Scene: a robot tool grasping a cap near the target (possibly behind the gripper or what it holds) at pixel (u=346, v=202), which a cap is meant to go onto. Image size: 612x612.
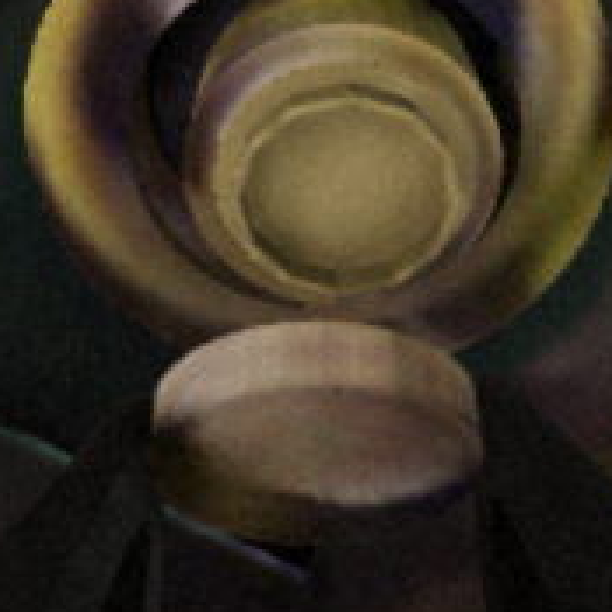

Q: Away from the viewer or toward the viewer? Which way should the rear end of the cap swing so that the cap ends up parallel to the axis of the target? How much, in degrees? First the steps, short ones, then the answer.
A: If it were straight, the cap would be seen about 43° from end-on
It's seen about 58° from end-on
Its rear end leans 58 - 43 = 15° away from the viewer, so its leading end points toward the viewer
Answer: toward, 15 degrees
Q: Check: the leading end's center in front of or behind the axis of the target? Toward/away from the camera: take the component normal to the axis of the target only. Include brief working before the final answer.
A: Leading end at (315, 418), target at (346, 202)
Gap along the axis ≈ 34.8 mm
Pushed straight on, it lands at (312, 263)
Its miss has a component of 59.4 px away from the viewer
Scale that way ≈ 5.63 px/mm
Offset = 59.4 / 5.63 = 10.6 mm
Answer: behind
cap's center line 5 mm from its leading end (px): (315, 453)
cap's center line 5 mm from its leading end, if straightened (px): (315, 446)
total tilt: 15 degrees
